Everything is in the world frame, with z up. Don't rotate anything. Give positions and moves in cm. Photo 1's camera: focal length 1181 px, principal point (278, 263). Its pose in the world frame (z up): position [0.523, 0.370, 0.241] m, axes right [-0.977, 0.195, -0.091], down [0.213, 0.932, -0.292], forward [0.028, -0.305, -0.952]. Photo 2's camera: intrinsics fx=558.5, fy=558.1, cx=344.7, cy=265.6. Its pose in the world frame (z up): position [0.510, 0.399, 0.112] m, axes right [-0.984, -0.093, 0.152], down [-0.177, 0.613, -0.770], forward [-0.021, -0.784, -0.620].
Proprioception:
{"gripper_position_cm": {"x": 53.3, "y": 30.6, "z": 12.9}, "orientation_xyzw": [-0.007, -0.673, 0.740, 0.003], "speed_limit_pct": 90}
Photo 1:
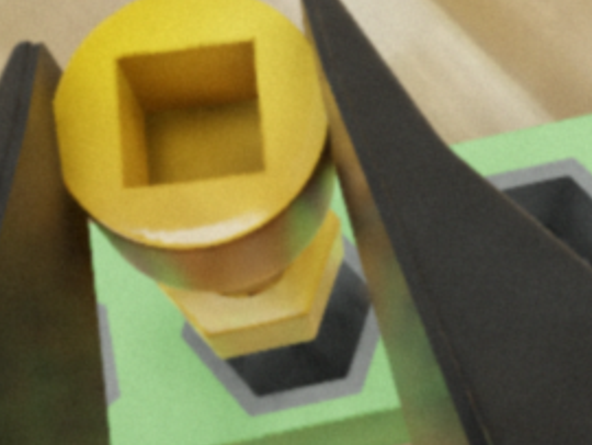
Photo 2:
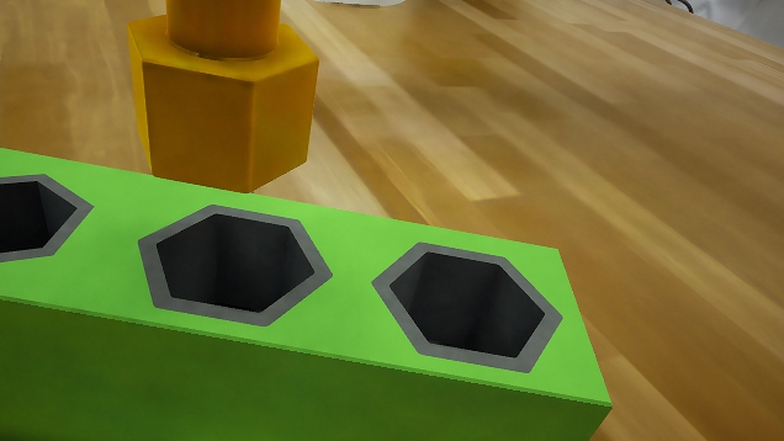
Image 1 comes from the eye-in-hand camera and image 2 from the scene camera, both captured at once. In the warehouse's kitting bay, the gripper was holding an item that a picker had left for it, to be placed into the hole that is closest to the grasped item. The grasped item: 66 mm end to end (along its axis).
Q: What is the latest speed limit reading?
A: 90%
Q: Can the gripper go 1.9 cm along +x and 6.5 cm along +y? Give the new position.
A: {"x": 55.2, "y": 37.1, "z": 12.9}
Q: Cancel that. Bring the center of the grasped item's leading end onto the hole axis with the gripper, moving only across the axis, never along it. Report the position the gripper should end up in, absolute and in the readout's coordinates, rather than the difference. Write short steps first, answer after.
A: Now at {"x": 53.3, "y": 30.6, "z": 12.9}
Move by {"x": -0.3, "y": 0.1, "z": 0.0}
x: 53.3 - 0.3 = 53.0
y: 30.6 + 0.1 = 30.7
z: 12.9 + 0.0 = 12.9
Final answer: {"x": 53.0, "y": 30.7, "z": 12.9}
